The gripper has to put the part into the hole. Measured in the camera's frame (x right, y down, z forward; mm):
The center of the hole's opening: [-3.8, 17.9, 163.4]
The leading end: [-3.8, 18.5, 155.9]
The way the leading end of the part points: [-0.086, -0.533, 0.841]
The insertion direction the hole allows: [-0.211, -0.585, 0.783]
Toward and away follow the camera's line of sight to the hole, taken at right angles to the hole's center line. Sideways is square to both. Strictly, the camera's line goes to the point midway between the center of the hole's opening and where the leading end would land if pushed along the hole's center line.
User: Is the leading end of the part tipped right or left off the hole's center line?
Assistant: Right
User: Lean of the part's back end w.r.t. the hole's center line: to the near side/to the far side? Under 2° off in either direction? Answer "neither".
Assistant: Near side
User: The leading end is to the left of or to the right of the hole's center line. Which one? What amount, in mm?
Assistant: Left, 1 mm
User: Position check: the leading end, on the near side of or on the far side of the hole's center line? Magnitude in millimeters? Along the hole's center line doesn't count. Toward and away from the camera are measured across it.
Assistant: Near side, 4 mm
